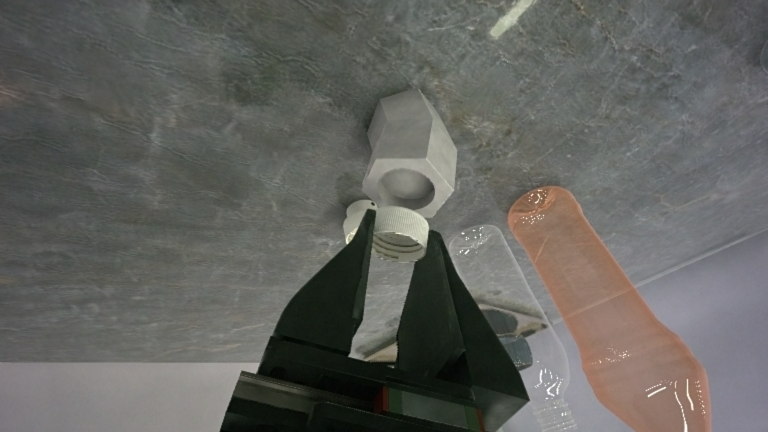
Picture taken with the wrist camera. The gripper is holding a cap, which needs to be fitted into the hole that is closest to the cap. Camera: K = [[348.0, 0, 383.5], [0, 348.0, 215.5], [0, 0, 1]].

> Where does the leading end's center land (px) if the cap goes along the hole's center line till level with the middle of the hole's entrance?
x=405, y=190
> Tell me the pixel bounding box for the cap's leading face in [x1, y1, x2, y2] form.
[368, 204, 428, 237]
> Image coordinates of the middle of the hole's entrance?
x=405, y=190
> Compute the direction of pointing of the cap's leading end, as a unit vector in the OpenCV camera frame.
[0.18, -0.83, 0.53]
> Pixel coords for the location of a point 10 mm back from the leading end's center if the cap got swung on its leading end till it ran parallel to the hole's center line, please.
x=395, y=238
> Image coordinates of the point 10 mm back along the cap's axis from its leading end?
x=395, y=240
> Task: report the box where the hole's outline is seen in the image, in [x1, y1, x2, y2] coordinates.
[376, 168, 434, 210]
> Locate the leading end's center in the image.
x=398, y=222
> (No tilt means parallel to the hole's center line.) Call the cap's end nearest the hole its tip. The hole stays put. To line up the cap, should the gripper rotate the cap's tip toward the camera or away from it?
Rotate the tip 7° away from the camera.
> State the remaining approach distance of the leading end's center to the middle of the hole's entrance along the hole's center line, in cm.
2.2 cm
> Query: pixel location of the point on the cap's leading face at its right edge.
x=428, y=228
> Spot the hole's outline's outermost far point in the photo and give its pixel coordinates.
x=401, y=209
